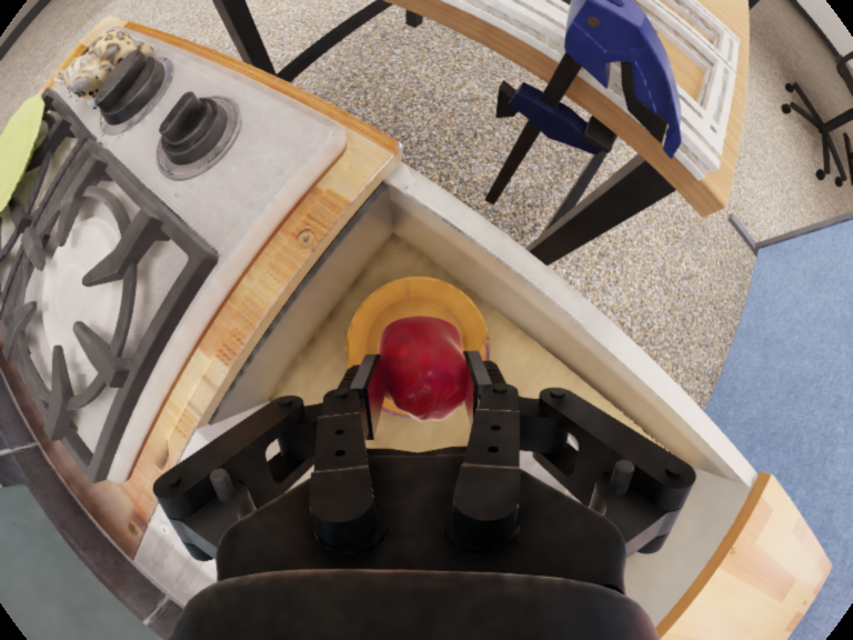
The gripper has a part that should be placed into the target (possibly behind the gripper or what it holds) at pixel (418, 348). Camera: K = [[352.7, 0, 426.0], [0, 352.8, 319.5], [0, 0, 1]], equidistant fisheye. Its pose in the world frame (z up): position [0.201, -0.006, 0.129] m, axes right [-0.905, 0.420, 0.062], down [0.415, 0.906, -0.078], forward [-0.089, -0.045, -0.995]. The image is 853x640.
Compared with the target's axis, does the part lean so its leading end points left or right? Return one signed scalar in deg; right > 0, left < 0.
-5.5

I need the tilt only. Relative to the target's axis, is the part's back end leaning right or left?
right

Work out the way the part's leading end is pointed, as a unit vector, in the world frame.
[-0.13, -0.52, -0.84]

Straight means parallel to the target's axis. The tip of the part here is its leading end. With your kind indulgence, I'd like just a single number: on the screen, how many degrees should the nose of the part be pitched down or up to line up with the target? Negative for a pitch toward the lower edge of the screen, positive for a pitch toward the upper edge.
-31.7°

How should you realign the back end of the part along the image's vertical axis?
Tilt it up

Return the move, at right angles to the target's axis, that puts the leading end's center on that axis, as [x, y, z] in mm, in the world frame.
[-1.0, -0.8, 0.0]

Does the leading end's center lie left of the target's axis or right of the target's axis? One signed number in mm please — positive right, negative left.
-0.5

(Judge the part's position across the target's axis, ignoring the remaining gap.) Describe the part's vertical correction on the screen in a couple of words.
Move it up

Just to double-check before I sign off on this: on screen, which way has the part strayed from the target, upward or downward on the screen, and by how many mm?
Downward, 1.2 mm
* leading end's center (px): (419, 350)
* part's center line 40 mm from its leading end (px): (432, 404)
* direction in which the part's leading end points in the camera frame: [-0.15, -0.46, 0.88]

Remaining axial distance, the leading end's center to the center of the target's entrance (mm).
Unclear from nearly end-on: about 20 to 40 mm. A side view would settle it.
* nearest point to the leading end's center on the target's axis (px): (420, 348)
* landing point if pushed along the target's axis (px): (417, 350)
